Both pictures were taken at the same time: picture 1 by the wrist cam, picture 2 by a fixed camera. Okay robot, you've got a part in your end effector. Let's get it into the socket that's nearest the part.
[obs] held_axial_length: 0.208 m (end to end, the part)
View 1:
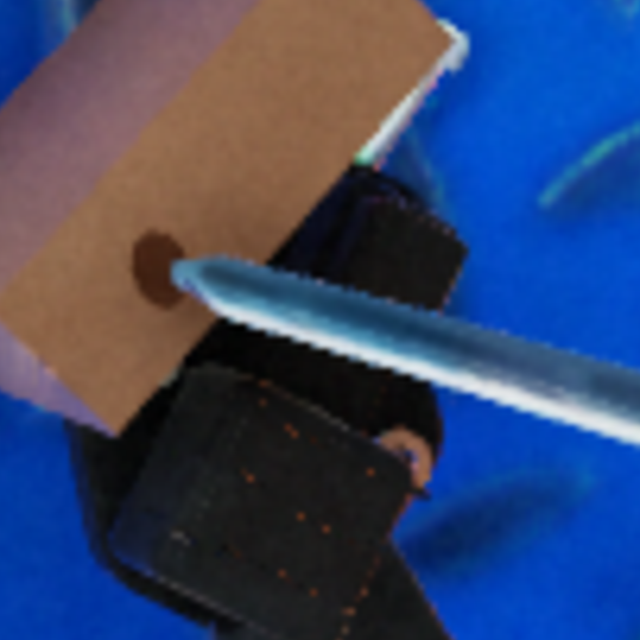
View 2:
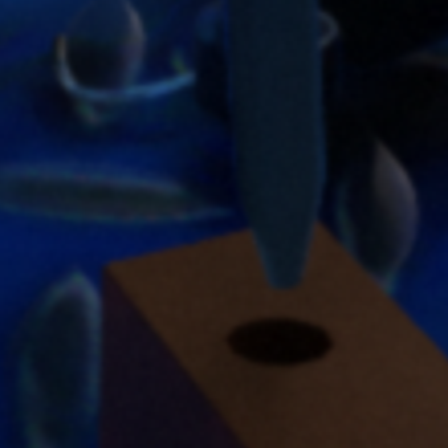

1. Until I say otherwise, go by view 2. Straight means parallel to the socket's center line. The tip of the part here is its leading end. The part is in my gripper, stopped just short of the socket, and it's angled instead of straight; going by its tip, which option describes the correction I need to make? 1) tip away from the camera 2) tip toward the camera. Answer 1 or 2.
2
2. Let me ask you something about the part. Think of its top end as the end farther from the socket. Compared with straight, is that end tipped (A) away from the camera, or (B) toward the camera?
B
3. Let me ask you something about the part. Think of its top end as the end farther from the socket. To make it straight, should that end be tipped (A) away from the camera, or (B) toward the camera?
A
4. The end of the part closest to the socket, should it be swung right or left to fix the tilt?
It should be swung left.
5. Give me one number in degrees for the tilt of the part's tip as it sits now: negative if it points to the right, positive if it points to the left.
-6°
